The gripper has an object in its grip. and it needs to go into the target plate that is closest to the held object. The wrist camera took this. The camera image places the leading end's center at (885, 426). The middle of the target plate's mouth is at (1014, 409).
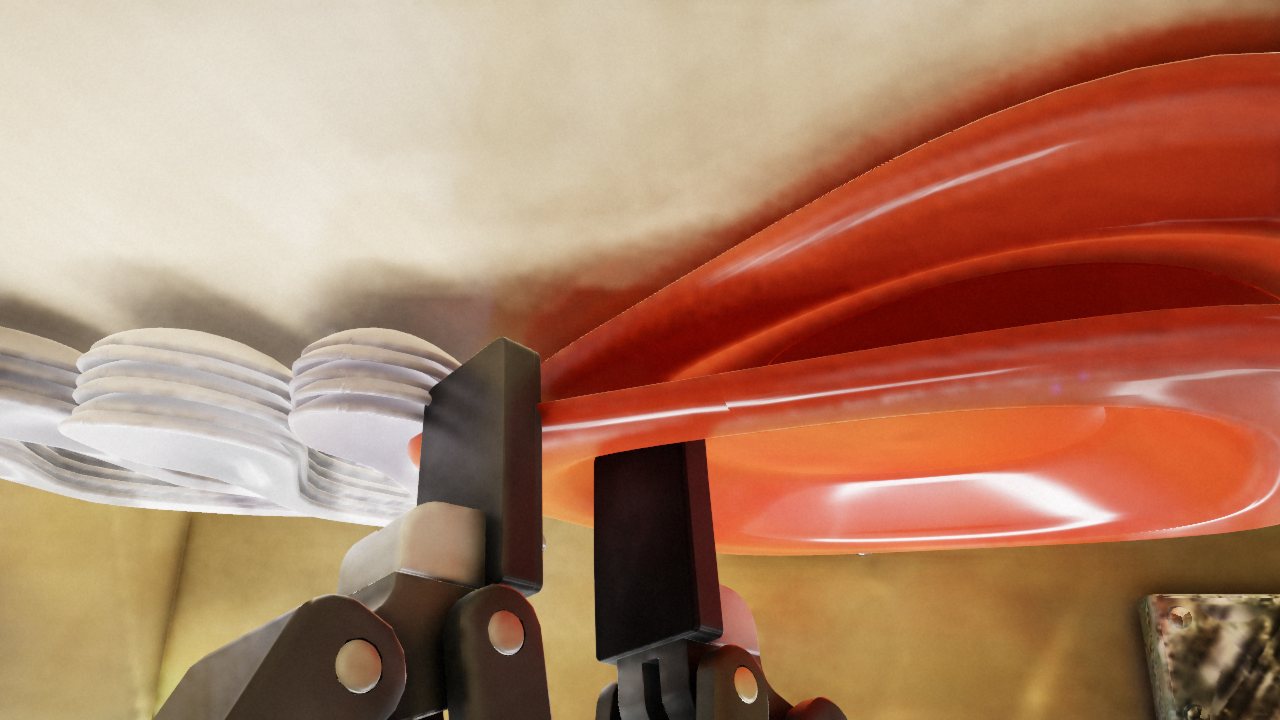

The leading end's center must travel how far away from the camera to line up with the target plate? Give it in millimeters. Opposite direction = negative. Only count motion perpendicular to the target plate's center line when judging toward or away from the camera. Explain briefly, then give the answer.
Leading end at (885, 426), target plate at (1014, 409)
Gap along the axis ≈ 0.3 mm
Pushed straight in, it lands at (885, 425)
Its miss has a component of 6.6 px further from the camera
Scale that way ≈ 1.35 px/mm
Offset = 6.6 / 1.35 = 4.9 mm
Final answer: -4.9
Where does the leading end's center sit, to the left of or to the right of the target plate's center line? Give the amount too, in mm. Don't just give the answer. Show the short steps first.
Leading end at (885, 426), target plate at (1014, 409)
Gap along the axis ≈ 0.3 mm
Pushed straight in, it lands at (885, 425)
Its miss has a component of 129.8 px to the left
Scale that way ≈ 5.47 px/mm
Offset = 129.8 / 5.47 = 23.7 mm
Final answer: Left, 23.7 mm
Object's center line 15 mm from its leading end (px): (891, 501)
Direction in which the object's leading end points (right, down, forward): [0.02, -0.94, 0.33]
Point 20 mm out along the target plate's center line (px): (1028, 517)
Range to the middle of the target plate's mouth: 17.9 cm
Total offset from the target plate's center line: 24.2 mm
